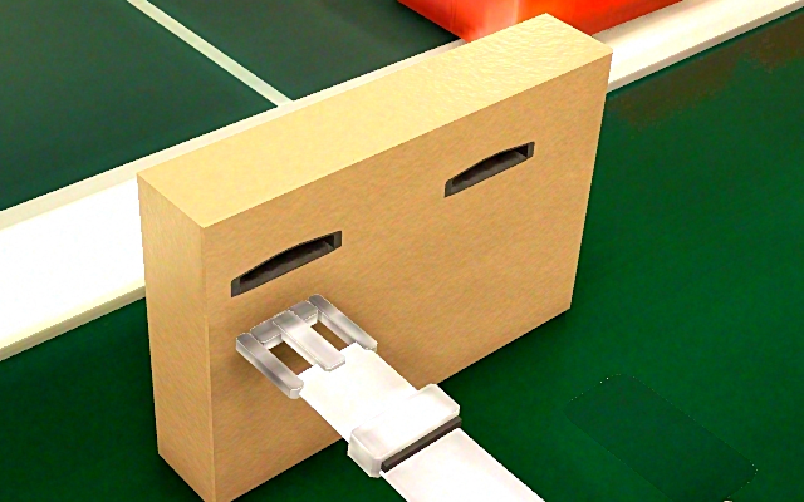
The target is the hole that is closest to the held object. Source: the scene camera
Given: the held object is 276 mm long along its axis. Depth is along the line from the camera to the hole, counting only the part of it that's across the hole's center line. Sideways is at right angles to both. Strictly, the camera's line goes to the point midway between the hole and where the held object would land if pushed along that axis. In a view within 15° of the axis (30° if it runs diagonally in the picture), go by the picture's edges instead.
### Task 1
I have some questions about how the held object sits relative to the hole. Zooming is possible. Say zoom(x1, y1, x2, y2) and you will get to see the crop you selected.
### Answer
zoom(160, 52, 610, 502)
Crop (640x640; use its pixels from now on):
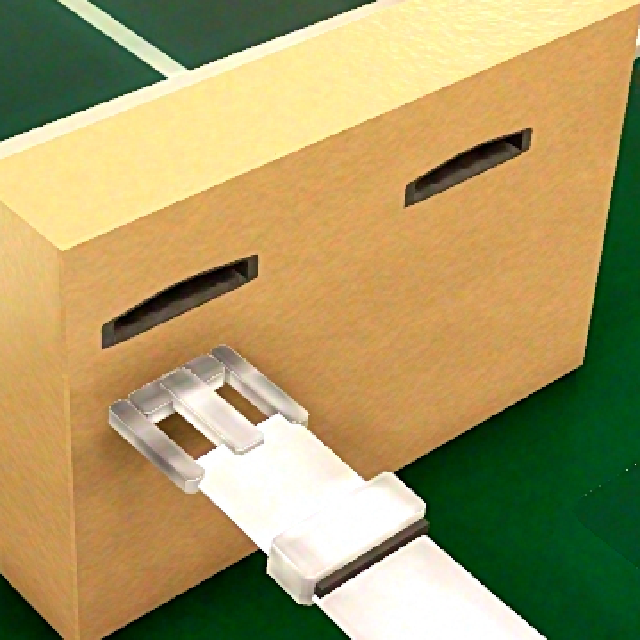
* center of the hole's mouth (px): (182, 297)
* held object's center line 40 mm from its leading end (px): (362, 560)
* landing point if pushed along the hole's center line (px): (148, 362)
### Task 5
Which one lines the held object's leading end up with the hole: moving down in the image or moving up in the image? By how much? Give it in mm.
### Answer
up, 9 mm
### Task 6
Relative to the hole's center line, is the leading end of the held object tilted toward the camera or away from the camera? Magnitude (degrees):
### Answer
toward, 3°
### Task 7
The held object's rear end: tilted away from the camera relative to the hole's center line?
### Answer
yes
